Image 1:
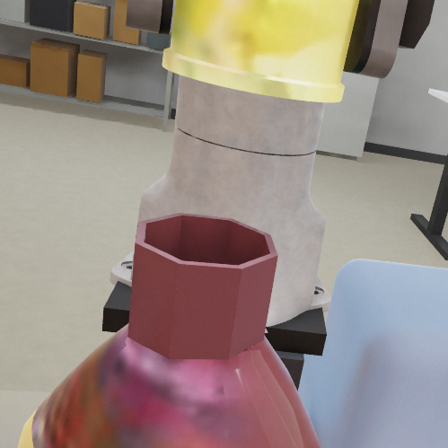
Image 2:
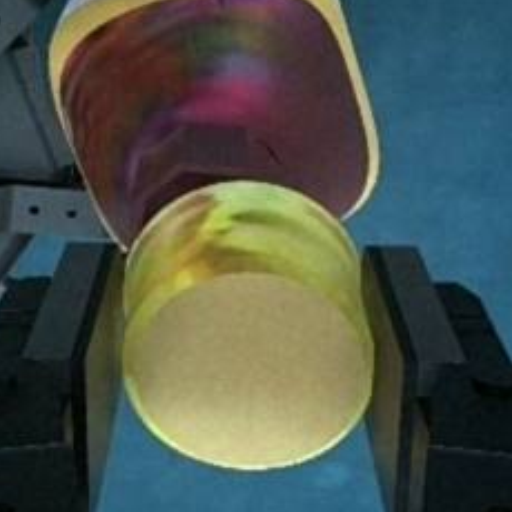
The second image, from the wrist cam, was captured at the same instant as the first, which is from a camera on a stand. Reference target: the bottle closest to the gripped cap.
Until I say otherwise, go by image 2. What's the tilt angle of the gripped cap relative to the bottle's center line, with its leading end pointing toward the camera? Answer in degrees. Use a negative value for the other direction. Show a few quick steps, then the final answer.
If it were straight, the gripped cap would be seen about 28° from end-on
It's seen about 27° from end-on
Its back end leans 28 - 27 = 1° toward the camera, so its leading end points away from the camera
Answer: -1
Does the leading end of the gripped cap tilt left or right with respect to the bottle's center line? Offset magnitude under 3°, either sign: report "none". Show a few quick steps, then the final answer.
Leading end at x=243, y=287
20 mm back along its center line: x=245, y=361
If it were straight, that would be at x=243, y=363
The difference has a component of 1.7 px right
At about 8.02 px/mm, that's 1.7 / 8.02 = 0.2 mm
Its back end leans asin(0.2 / 20) = 1° that way, so its leading end points left
Answer: none
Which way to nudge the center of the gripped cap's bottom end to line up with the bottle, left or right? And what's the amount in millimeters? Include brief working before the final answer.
Leading end at x=243, y=287, bottle at x=206, y=238
Gap along the axis ≈ 29.1 mm
Pushed straight on, it lands at x=243, y=202
Its miss has a component of 35.6 px right
Scale that way ≈ 6.16 px/mm
Offset = 35.6 / 6.16 = 5.8 mm
Answer: 5.8 mm left
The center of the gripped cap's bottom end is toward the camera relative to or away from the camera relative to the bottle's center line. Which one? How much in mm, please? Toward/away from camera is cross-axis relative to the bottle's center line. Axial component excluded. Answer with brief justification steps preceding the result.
Image 2: leading end at x=243, y=287, bottle at x=206, y=238
Image 1: leading end at x=254, y=84, bottle at x=207, y=237
Let g be the gap along the axis, d the offset away from image 2's camera, and s the offset to the right in image 2
s ≈ 5.8 mm
In image 2 it looks 6.6 mm out along the axis: 0.44 g + 0.9 d - 0.03 s = 6.6
In image 1 it looks 29.7 mm out along the axis: 0.93 g - 0.37 d + 0.05 s = 29.7
Solving: g = 29.0 mm, d = -6.6 mm
Answer: 6.6 mm toward
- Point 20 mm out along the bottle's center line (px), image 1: x=221, y=135
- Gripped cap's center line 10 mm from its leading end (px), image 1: x=263, y=29
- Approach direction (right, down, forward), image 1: [-0.21, 0.91, 0.36]
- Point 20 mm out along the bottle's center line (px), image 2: x=203, y=296
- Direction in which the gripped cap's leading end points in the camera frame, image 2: [-0.03, -0.40, 0.92]
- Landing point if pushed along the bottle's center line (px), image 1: x=233, y=227
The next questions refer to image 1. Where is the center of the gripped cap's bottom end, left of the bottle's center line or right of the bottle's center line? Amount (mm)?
4.7 mm right
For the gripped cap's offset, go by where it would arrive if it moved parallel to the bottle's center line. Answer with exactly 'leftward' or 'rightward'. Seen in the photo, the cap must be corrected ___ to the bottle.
leftward
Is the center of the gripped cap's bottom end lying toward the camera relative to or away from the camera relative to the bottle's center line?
Away
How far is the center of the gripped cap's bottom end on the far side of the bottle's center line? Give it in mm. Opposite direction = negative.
7.4
